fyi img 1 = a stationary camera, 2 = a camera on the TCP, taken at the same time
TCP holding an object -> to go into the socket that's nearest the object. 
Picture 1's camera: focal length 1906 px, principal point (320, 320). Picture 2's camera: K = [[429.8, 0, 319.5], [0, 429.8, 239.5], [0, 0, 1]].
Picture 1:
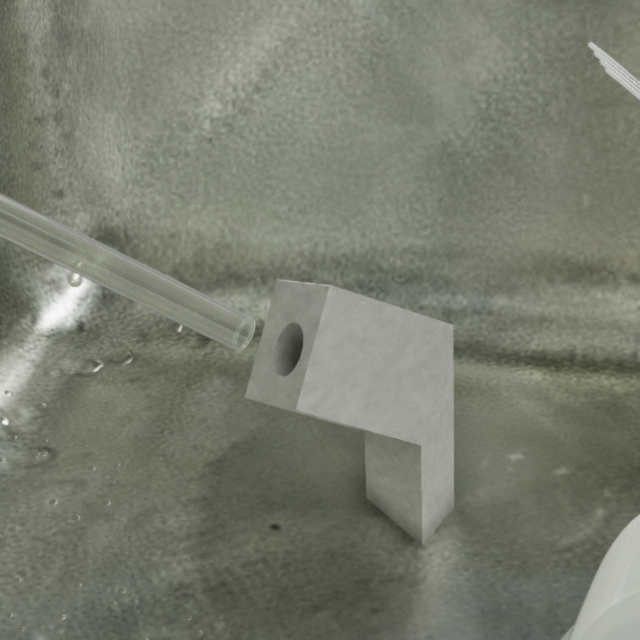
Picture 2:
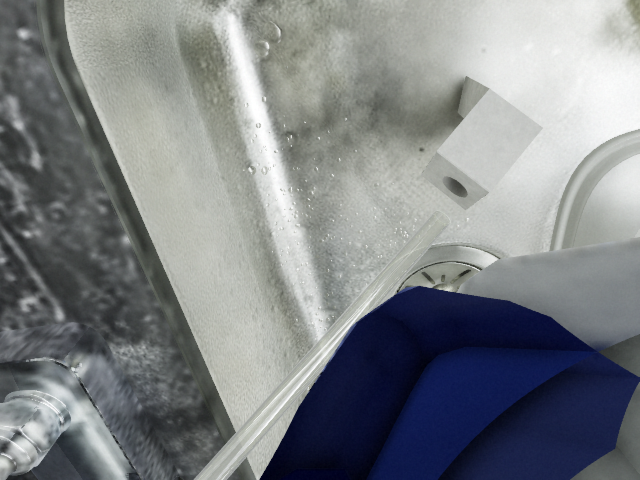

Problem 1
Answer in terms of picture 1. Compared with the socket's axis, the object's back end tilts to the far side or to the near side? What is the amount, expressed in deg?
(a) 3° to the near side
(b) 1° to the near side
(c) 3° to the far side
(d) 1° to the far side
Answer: c

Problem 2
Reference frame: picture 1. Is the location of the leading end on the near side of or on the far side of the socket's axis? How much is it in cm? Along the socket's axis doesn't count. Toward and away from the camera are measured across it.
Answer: 0.5 cm to the near side

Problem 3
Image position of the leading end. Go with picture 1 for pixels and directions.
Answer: (245, 334)

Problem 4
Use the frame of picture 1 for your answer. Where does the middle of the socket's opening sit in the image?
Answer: (288, 349)

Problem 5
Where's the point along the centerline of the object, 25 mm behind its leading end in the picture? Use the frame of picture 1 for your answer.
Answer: (168, 297)

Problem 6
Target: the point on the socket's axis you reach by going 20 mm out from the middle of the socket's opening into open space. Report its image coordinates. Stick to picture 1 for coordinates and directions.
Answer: (226, 330)

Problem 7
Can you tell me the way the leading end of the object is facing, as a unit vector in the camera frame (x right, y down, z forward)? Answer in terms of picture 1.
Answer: [0.80, 0.40, 0.44]

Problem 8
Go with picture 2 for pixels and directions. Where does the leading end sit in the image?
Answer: (442, 217)

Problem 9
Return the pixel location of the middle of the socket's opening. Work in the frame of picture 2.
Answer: (454, 187)

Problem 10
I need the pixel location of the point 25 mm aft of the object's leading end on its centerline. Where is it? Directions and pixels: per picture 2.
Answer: (411, 252)

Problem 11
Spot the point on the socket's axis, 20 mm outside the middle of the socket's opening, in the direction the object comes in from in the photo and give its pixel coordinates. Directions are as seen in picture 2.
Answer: (430, 216)

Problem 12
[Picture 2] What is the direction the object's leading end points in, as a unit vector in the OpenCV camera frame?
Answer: [0.67, -0.69, 0.26]

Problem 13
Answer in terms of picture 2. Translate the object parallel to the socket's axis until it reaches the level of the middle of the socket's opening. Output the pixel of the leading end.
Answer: (462, 193)

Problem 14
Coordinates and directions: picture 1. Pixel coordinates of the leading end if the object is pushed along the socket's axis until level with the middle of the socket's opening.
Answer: (297, 350)

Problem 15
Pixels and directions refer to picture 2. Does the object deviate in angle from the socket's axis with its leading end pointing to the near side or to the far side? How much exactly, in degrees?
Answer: 9° to the far side

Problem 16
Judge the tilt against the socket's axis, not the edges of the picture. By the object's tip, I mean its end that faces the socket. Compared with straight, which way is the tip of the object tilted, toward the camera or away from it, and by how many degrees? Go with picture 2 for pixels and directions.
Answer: Away from the camera, 9°
